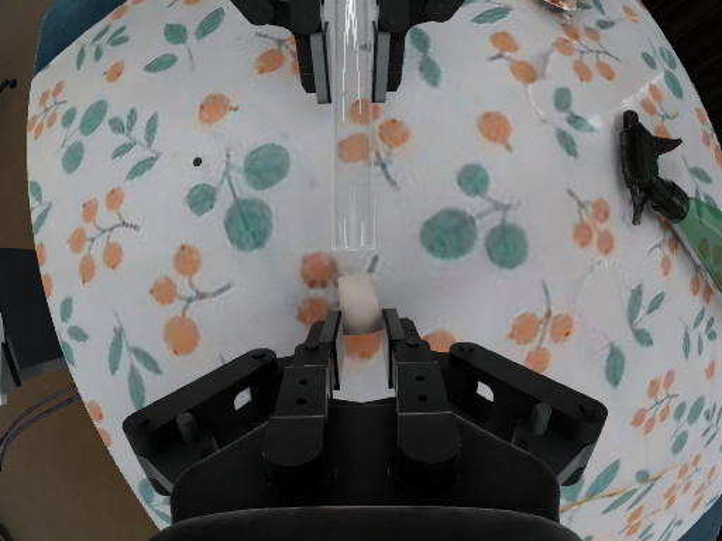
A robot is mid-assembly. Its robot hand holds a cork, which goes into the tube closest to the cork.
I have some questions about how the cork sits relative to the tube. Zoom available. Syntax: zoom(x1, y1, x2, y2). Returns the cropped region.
zoom(290, 240, 440, 390)
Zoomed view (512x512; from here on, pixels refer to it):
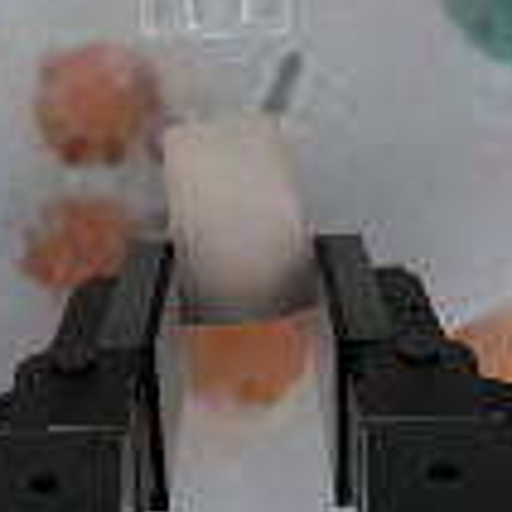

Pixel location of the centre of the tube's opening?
(216, 34)

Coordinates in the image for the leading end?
(219, 121)

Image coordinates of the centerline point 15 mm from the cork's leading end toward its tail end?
(236, 229)

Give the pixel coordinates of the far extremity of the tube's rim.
(216, 37)

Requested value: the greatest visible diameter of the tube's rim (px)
129

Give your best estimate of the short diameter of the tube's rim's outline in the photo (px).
7

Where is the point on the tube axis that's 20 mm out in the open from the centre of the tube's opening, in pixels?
(218, 184)

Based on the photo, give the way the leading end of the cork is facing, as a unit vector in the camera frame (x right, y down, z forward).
[-0.16, -0.98, 0.07]

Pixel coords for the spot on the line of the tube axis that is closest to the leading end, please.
(217, 122)

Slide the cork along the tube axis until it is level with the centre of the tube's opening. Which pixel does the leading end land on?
(217, 36)

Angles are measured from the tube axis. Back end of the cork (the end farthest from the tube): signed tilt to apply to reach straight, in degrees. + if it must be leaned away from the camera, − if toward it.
4°

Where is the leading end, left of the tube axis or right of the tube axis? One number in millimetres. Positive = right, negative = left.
+0.2

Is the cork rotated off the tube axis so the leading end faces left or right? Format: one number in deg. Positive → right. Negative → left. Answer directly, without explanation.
-8

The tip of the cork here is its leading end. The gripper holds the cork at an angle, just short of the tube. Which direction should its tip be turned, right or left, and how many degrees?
Right, 8 degrees

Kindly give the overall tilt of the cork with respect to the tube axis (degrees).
9
